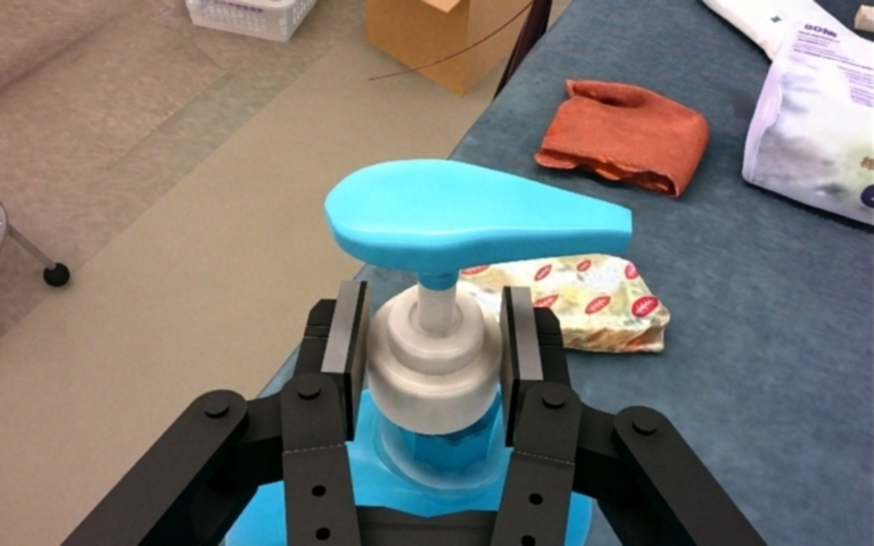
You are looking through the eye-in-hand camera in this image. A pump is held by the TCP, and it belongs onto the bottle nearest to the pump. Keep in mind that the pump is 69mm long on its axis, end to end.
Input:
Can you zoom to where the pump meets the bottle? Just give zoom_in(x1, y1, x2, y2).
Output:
zoom_in(220, 100, 660, 540)
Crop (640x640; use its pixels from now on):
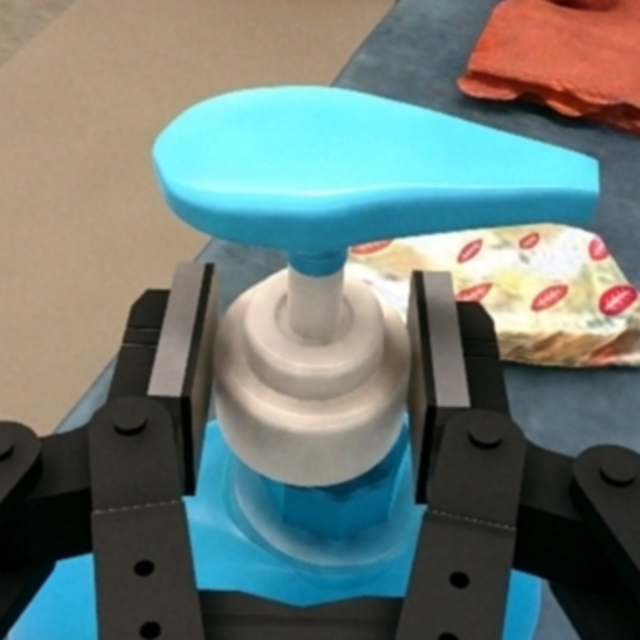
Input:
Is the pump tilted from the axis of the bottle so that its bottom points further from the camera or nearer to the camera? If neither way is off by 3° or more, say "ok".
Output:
ok
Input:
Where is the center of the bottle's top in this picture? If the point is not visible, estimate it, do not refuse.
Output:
x=336, y=435
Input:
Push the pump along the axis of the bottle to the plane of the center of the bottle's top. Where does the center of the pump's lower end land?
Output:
x=307, y=443
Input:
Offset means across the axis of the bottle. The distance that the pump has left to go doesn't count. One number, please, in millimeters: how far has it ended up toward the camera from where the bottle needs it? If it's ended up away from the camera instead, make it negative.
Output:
+2.4 mm
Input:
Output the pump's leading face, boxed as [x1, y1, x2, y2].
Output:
[216, 326, 404, 486]
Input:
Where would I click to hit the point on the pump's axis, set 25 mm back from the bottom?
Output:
x=313, y=321
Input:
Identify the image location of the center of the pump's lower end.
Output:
x=310, y=402
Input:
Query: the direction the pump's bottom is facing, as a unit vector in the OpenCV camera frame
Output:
[-0.03, 0.65, 0.76]
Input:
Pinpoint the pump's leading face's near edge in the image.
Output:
x=302, y=486
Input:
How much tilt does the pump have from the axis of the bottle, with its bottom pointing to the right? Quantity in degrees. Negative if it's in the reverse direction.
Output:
1
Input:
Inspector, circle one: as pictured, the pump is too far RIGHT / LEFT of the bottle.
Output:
Left
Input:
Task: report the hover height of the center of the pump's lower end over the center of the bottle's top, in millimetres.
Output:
14.8
